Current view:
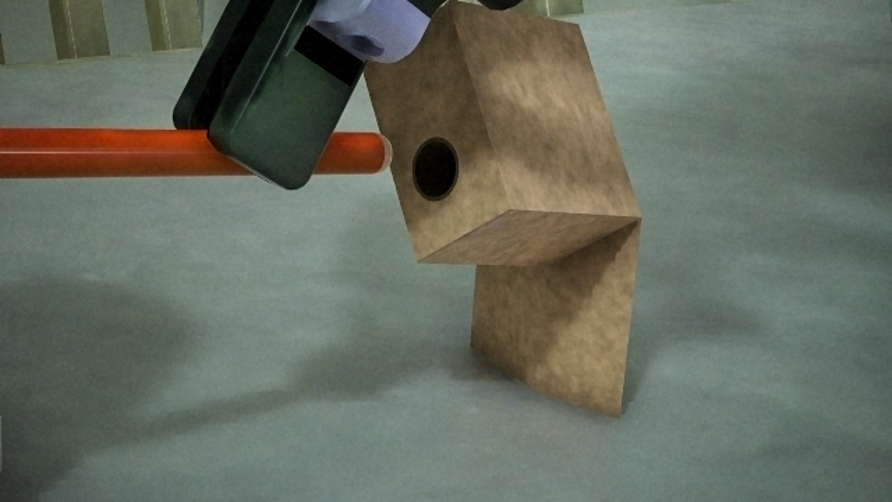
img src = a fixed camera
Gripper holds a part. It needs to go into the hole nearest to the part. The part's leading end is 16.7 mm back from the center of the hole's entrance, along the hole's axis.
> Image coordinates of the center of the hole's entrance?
(435,169)

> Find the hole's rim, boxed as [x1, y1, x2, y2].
[415, 141, 455, 197]

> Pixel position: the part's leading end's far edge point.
(366,152)

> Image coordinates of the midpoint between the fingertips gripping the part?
(233,158)

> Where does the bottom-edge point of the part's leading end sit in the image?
(379,174)

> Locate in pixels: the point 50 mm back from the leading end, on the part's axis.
(170,153)

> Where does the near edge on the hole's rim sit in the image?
(455,171)

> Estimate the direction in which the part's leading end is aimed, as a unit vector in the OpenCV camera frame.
[0.70, -0.04, 0.71]

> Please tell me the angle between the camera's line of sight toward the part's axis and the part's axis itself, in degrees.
47 degrees

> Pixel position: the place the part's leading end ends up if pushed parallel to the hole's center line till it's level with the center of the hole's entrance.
(438,158)

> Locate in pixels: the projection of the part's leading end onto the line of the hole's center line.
(376,164)

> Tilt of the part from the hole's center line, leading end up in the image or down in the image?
up

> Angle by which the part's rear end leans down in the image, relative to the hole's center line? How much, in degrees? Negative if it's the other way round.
4

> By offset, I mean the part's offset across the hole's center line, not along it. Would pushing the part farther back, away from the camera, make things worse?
No

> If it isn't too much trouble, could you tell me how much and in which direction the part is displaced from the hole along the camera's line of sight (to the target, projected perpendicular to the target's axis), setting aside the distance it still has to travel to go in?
0.7 mm toward the camera

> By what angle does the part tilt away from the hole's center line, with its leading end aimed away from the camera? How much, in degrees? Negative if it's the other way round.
-1

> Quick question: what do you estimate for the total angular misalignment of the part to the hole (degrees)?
4 degrees
